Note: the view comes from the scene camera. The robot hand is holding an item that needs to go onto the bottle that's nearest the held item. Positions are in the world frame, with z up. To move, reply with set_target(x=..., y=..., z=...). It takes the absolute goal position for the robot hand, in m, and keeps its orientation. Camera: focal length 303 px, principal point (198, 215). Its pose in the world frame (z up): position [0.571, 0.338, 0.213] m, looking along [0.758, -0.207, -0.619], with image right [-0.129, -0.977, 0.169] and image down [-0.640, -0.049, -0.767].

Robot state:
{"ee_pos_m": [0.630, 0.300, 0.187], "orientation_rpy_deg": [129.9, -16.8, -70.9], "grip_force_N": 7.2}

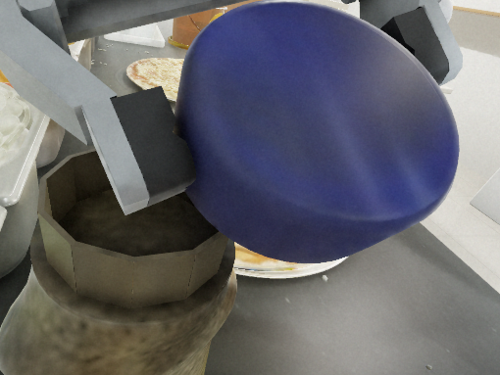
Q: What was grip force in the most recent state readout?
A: 7.2 N
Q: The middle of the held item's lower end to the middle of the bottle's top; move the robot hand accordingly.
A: set_target(x=0.632, y=0.334, z=0.171)
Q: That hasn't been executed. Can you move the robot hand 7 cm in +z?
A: set_target(x=0.630, y=0.300, z=0.257)
